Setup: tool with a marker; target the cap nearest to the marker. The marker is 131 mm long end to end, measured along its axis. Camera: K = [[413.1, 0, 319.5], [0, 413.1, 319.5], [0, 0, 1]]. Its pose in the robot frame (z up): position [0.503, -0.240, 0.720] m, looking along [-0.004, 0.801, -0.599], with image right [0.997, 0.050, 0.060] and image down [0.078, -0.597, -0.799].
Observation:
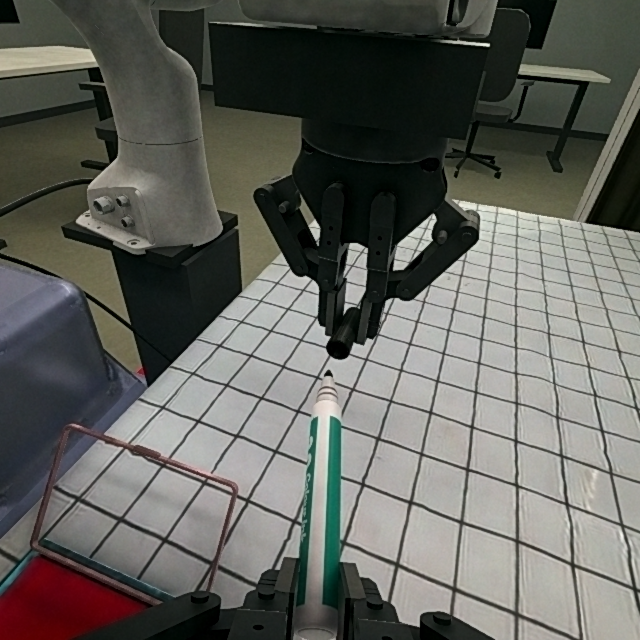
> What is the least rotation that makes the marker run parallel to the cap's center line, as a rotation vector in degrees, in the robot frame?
[-1, 0, -16]

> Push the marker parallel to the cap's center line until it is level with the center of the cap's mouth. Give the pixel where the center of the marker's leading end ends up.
[339, 348]

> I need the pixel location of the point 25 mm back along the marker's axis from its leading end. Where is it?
[327, 402]

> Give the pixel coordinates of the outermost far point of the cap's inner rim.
[334, 356]

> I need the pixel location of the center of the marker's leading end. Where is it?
[328, 370]

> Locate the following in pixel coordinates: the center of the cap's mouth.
[337, 350]

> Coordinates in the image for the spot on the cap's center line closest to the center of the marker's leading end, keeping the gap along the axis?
[326, 372]

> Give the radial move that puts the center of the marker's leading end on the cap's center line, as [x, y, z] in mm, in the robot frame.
[-1.0, 0.3, -2.1]

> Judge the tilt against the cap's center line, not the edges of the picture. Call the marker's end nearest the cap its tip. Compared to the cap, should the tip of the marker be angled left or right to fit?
Right.

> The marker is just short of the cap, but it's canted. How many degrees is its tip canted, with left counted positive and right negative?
+15.7°

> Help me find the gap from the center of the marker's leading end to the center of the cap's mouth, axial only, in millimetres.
22.3

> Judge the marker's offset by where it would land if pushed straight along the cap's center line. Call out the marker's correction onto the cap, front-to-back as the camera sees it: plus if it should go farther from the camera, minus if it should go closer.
+2.3 mm

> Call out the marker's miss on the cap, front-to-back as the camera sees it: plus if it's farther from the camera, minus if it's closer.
-2.3 mm

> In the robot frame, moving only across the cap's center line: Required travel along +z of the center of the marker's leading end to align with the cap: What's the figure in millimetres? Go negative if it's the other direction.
-2.1
